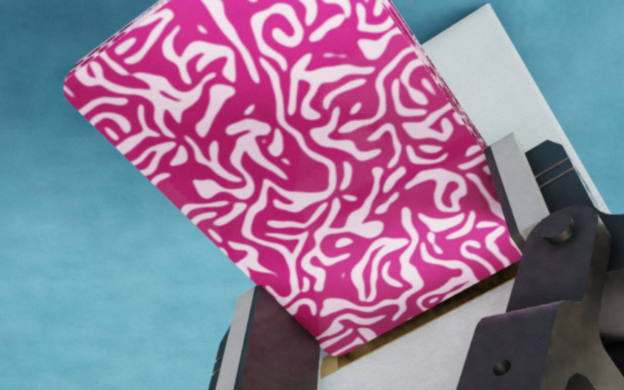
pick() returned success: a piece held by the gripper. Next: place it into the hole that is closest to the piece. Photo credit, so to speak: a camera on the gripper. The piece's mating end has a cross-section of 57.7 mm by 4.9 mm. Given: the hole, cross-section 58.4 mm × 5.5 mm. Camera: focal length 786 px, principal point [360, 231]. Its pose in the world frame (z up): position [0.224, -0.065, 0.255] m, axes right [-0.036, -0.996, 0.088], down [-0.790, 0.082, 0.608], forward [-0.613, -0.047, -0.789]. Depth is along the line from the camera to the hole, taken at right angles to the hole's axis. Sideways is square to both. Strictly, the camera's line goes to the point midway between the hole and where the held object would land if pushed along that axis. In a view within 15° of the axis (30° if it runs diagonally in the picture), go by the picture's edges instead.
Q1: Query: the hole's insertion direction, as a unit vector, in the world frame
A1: [-0.86, -0.51, 0.00]
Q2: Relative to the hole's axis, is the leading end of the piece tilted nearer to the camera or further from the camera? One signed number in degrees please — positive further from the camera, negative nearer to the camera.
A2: -3
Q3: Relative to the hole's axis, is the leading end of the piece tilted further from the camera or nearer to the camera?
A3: Nearer
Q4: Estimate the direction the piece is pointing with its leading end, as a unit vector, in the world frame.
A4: [-0.85, -0.53, 0.04]
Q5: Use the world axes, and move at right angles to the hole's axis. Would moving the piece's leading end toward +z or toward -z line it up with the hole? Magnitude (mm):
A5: 0 mm
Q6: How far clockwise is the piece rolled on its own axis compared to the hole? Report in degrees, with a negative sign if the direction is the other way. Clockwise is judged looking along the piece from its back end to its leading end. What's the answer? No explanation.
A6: 1
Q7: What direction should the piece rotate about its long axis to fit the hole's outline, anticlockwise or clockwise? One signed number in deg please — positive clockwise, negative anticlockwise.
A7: -1
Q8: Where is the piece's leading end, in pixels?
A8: [437, 299]
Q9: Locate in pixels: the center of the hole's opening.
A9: [441, 305]
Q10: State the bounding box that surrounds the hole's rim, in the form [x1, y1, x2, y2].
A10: [337, 238, 556, 368]
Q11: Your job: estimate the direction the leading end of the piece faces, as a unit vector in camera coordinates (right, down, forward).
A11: [0.56, 0.65, 0.51]
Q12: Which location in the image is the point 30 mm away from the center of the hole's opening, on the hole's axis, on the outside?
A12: [372, 222]
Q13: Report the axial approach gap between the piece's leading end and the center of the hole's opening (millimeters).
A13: 2
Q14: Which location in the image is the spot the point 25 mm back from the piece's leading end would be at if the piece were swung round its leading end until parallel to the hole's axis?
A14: [379, 229]
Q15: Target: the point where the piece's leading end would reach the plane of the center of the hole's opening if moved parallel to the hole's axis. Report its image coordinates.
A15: [441, 304]
